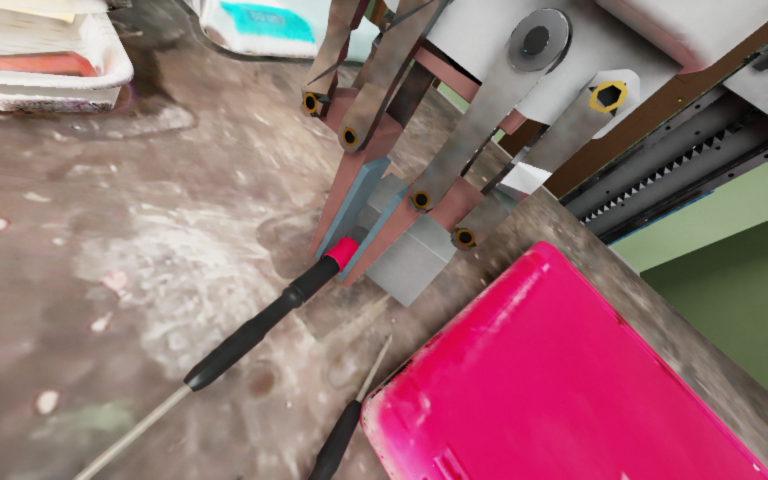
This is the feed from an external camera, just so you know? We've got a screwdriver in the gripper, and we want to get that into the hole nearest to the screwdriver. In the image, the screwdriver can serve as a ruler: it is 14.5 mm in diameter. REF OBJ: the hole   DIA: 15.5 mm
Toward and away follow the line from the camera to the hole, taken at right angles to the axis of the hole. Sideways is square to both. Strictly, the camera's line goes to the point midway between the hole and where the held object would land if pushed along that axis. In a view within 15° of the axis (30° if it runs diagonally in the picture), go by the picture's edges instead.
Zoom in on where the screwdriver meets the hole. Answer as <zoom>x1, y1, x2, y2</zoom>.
<zoom>250, 170, 400, 320</zoom>
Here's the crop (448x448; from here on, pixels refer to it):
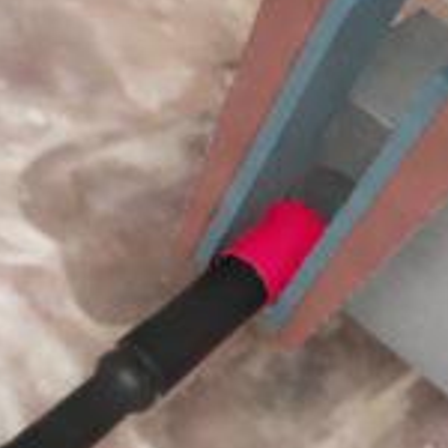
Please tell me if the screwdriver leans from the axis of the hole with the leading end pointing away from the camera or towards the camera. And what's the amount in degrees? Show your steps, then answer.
Leading end at [300, 232]
50 mm back along its center line: [79, 422]
If it were straight, that would be at [76, 421]
The difference has a component of 1.9 px towards the camera
At about 2.28 px/mm, that's 1.9 / 2.28 = 0.8 mm
Its back end leans asin(0.8 / 50) = 1° that way, so its leading end points away from the camera
=> away, 1°
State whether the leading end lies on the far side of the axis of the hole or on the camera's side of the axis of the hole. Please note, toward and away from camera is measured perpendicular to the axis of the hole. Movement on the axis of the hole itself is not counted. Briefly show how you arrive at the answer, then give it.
Leading end at [300, 232], hole at [337, 203]
Gap along the axis ≈ 9.4 mm
Pushed straight in, it lands at [330, 206]
Its miss has a component of 7.2 px away from the camera
Scale that way ≈ 3.34 px/mm
Offset = 7.2 / 3.34 = 2.2 mm
=> far side
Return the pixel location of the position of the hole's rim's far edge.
[317, 219]
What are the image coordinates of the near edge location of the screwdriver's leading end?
[319, 216]
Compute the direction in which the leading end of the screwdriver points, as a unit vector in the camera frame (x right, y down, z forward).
[0.52, -0.50, 0.69]
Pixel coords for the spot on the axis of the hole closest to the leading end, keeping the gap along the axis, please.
[306, 229]
